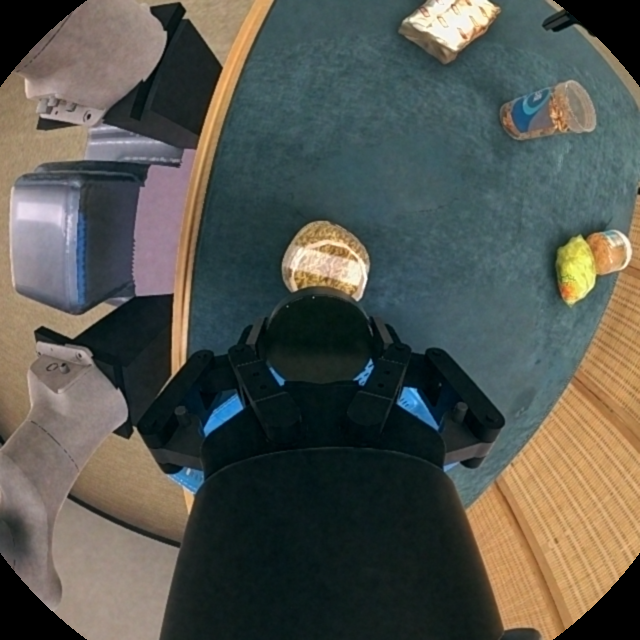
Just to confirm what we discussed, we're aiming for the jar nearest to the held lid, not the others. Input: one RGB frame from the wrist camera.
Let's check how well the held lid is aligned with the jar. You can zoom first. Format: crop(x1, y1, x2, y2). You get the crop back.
crop(240, 200, 430, 390)
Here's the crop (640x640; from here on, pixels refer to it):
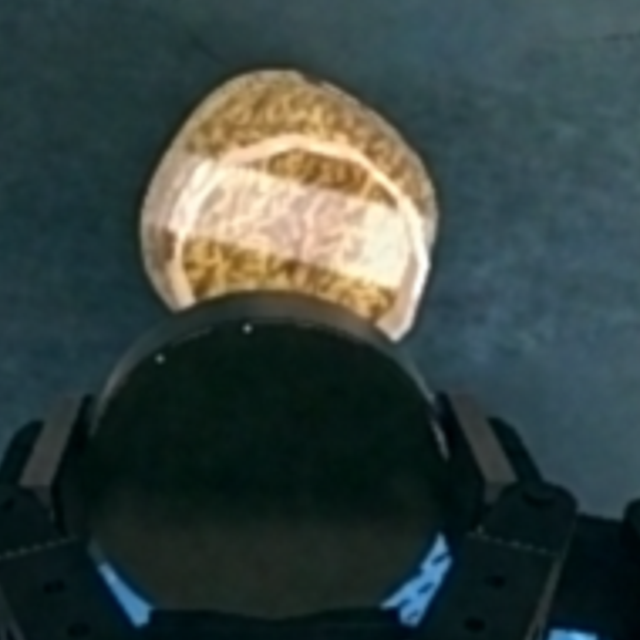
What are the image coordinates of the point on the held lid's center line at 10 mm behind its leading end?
(266, 477)
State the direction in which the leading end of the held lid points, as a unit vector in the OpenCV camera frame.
[-0.02, -0.41, 0.91]
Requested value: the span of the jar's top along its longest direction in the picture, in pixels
254
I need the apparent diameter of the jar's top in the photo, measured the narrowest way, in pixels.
242
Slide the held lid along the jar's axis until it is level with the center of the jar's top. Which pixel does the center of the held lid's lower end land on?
(259, 366)
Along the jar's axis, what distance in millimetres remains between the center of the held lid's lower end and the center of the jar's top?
Hard to tell at this size: about 25 to 47 mm. A closer look would settle it.
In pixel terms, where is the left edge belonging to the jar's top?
(173, 288)
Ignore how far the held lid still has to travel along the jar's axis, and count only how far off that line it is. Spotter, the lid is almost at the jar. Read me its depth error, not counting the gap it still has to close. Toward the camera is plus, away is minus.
-21.6 mm
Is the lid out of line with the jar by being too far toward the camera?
No
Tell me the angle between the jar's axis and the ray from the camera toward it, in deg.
15.6
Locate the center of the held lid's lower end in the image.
(265, 451)
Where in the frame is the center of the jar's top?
(299, 269)
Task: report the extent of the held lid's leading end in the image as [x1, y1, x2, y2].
[94, 286, 434, 591]
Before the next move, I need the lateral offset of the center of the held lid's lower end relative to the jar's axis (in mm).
24.9
